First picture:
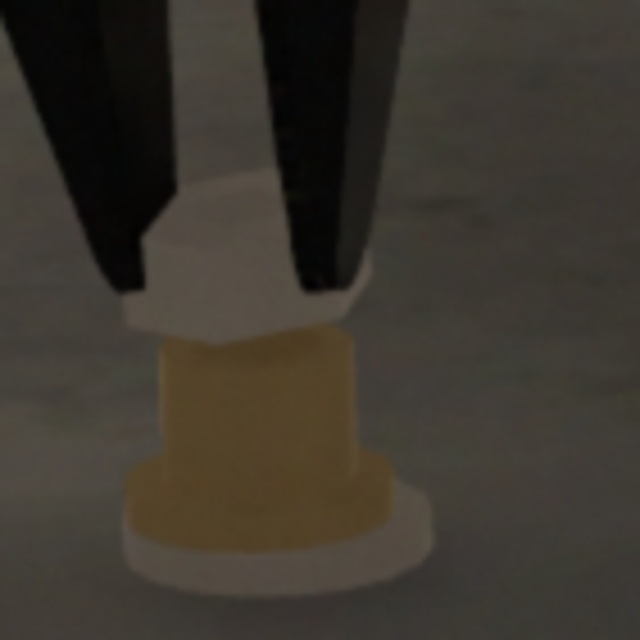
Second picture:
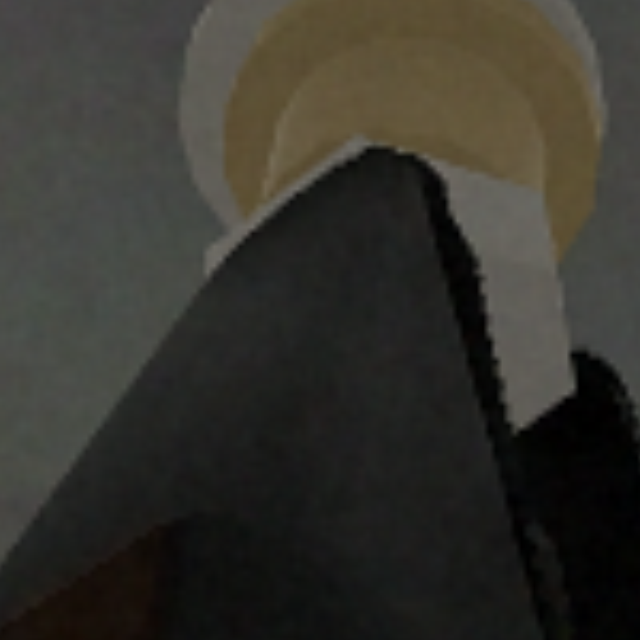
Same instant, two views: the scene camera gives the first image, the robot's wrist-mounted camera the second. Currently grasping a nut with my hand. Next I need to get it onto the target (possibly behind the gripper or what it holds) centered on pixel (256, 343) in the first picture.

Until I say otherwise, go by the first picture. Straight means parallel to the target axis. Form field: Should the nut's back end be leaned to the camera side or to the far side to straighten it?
The back end should be leaned 3° to the far side.
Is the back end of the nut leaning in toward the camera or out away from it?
toward
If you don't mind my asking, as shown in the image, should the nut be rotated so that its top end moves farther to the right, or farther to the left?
Its top end should move 5° farther to the right.
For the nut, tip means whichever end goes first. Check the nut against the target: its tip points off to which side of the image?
Right
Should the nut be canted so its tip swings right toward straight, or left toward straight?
Left
